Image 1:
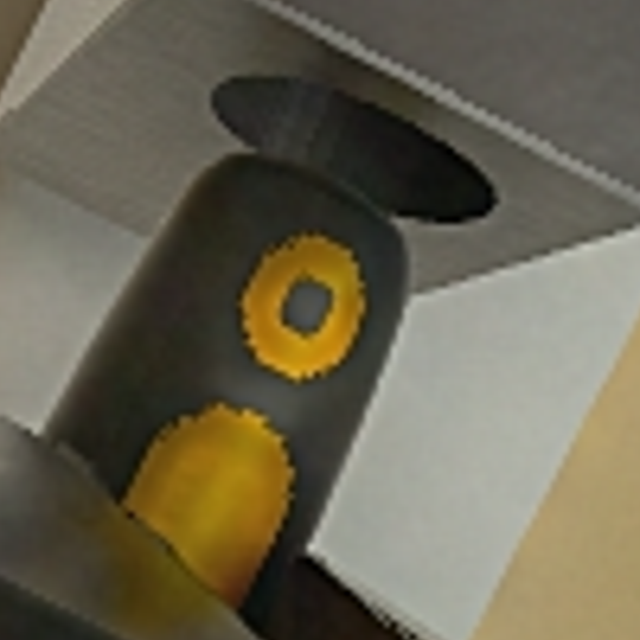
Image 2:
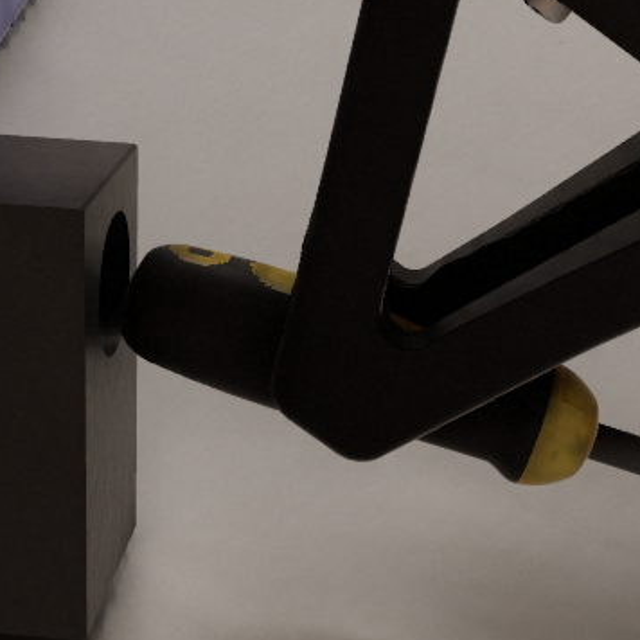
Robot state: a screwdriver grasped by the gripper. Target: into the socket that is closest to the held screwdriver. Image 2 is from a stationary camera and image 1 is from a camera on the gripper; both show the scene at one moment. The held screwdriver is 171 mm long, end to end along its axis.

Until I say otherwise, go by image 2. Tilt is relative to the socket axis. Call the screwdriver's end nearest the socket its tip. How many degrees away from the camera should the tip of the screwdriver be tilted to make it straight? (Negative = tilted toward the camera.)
4°
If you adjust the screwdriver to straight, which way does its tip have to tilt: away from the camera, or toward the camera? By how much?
Away from the camera, 4 degrees
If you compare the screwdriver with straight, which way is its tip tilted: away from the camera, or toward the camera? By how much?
Toward the camera, 4 degrees
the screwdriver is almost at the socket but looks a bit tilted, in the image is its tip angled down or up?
its tip is angled up.
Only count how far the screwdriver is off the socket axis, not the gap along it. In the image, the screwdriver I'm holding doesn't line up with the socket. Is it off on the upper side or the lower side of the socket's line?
lower
